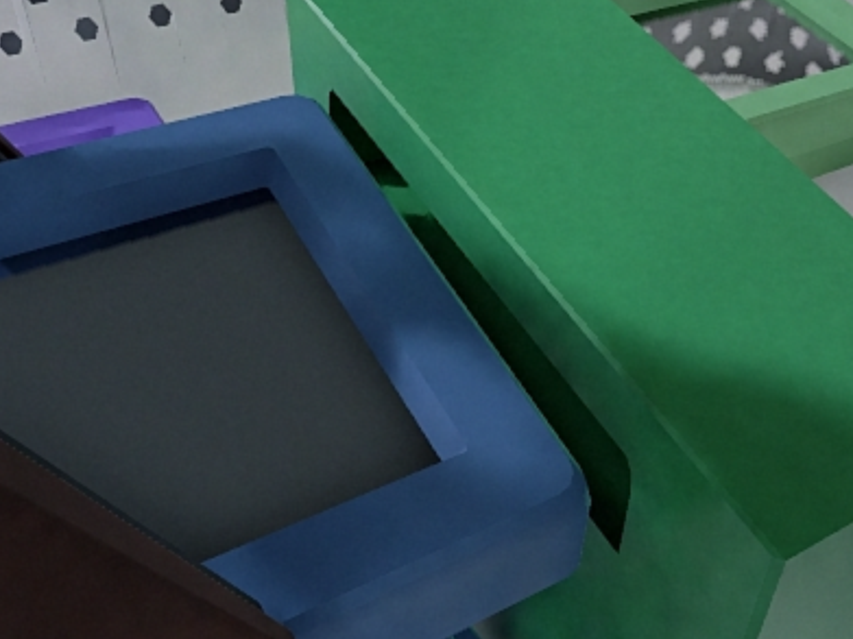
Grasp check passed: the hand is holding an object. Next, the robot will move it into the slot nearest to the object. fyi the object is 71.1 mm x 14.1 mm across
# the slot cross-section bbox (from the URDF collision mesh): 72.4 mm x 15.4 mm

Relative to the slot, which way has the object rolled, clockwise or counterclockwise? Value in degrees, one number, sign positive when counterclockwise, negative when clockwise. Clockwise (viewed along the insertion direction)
-2
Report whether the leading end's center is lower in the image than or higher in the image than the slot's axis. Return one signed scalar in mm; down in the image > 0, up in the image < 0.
0
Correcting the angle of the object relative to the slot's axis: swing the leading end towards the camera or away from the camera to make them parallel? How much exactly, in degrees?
1 degree away
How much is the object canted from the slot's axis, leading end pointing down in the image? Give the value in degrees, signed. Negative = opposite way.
1
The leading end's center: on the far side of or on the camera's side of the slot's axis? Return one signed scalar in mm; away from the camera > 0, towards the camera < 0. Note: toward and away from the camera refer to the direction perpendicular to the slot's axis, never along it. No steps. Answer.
-3
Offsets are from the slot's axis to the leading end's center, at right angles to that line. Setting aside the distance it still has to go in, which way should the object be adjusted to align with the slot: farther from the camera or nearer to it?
Farther
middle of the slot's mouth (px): x=458, y=295
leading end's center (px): x=439, y=299
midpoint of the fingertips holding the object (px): x=105, y=468
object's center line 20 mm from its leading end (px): x=269, y=358
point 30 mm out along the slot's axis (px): x=206, y=386
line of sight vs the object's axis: 72 degrees
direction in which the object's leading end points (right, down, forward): [0.81, -0.31, 0.50]
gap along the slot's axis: 3 mm
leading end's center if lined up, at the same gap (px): x=433, y=305
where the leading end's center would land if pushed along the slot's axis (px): x=465, y=290
